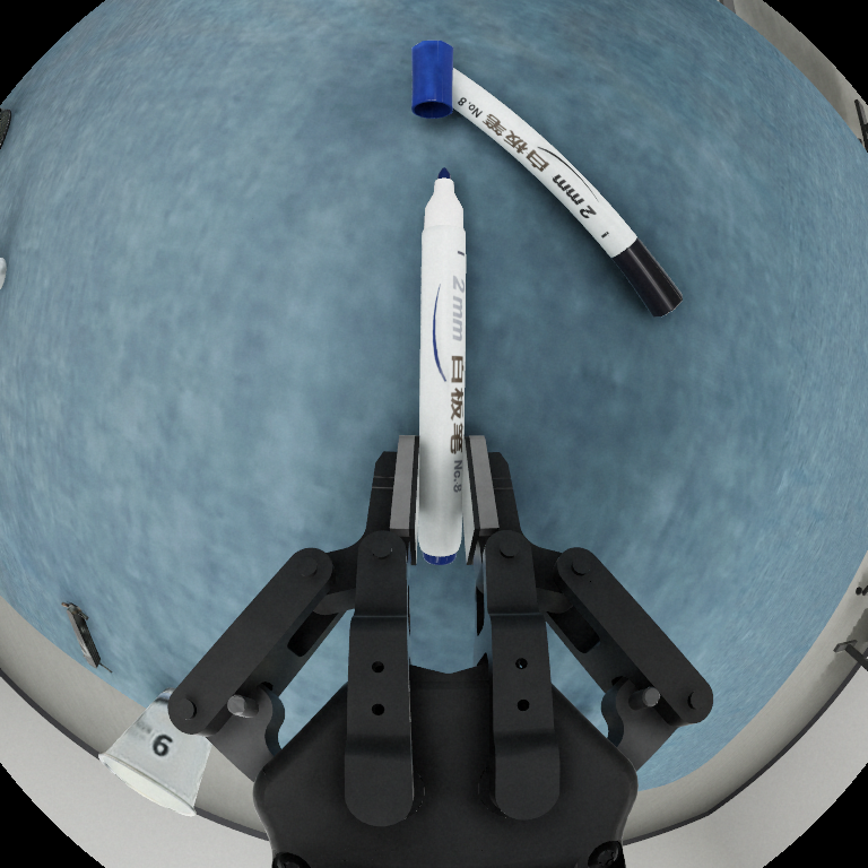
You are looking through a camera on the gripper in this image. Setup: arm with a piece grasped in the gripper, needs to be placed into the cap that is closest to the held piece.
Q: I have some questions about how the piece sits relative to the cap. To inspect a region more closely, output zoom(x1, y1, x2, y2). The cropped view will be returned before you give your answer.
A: zoom(350, 40, 570, 260)
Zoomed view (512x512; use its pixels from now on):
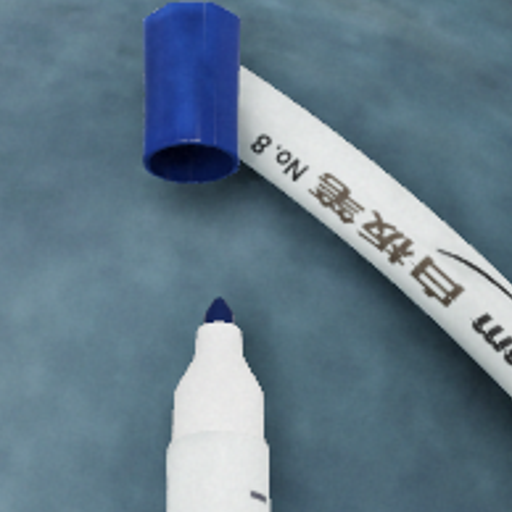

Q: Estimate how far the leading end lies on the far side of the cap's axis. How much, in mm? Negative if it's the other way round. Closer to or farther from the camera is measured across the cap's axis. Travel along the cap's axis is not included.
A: 2.1

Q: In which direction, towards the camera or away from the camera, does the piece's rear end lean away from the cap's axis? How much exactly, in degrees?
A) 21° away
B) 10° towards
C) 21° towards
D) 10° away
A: B

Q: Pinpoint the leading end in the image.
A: [219, 299]

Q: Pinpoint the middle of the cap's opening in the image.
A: [191, 163]

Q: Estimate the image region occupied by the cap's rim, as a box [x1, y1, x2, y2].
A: [148, 144, 234, 181]

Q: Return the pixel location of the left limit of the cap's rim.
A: [148, 164]

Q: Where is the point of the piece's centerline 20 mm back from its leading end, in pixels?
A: [218, 412]

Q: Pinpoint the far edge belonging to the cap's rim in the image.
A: [191, 182]

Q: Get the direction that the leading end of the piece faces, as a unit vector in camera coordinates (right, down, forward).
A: [0.01, -0.99, -0.16]

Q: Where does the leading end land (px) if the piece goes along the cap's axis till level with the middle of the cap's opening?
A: [219, 170]

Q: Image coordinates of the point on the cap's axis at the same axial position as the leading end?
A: [190, 295]

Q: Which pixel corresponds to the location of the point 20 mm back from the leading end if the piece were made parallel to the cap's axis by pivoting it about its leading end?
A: [218, 419]

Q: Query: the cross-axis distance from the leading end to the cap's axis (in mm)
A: 4.8
